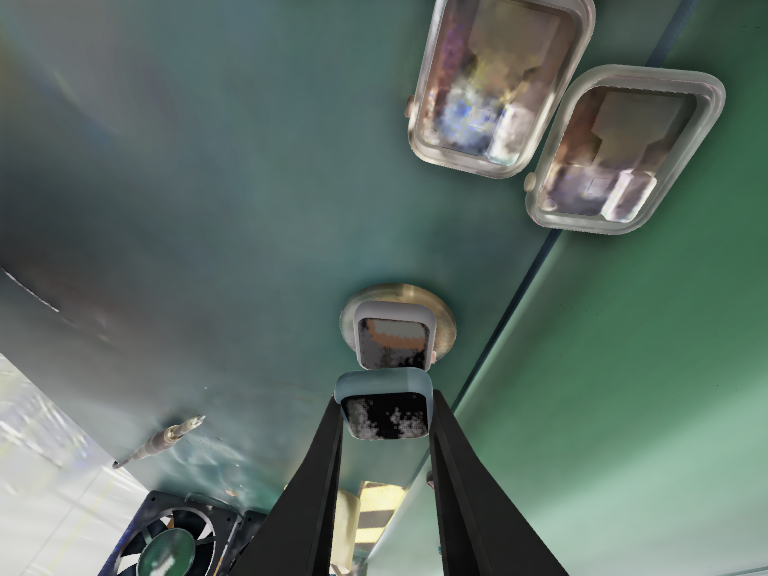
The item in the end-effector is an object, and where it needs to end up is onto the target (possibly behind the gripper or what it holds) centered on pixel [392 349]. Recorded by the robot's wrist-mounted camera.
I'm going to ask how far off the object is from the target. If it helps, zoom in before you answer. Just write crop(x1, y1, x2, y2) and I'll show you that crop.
crop(290, 260, 480, 450)
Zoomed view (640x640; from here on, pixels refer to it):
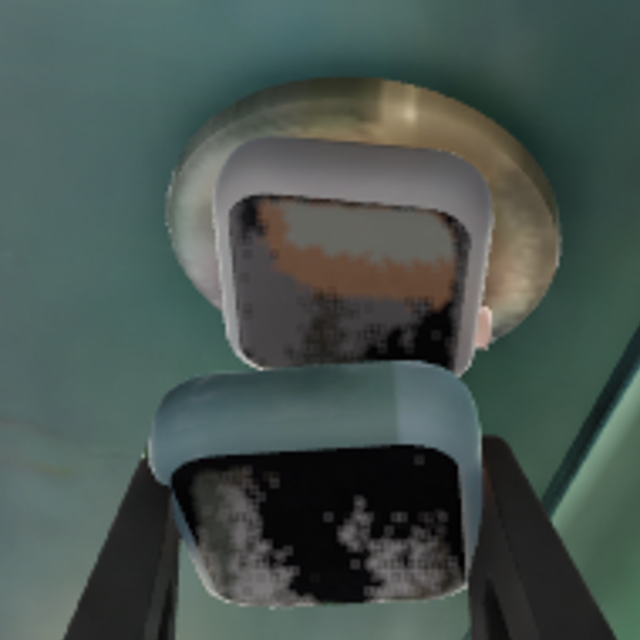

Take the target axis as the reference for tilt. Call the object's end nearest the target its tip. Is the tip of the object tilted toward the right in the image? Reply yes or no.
no

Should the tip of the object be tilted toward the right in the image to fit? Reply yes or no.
yes

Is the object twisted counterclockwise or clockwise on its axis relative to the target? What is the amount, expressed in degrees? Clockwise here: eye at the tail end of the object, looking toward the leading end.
counterclockwise, 6°

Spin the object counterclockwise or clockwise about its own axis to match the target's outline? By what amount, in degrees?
clockwise, 6°

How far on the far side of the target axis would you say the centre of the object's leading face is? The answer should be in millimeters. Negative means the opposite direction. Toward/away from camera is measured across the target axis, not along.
3.8

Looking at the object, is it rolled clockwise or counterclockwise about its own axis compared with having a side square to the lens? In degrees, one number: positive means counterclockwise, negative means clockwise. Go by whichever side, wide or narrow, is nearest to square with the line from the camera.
7

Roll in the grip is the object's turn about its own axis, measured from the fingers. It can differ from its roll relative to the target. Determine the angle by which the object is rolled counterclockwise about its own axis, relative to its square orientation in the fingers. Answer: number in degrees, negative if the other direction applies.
10

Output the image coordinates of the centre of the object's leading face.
(327, 464)

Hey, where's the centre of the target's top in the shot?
(346, 301)

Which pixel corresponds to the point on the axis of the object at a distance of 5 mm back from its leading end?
(327, 502)

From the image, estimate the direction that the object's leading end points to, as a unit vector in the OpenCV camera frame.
[0.00, -0.66, 0.75]

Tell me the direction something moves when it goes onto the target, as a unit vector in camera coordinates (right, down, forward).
[0.14, -0.64, 0.76]

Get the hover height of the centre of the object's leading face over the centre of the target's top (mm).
22.2 mm

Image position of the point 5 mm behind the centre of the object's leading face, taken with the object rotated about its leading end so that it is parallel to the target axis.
(321, 502)

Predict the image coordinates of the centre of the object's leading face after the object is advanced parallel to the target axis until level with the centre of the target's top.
(347, 319)
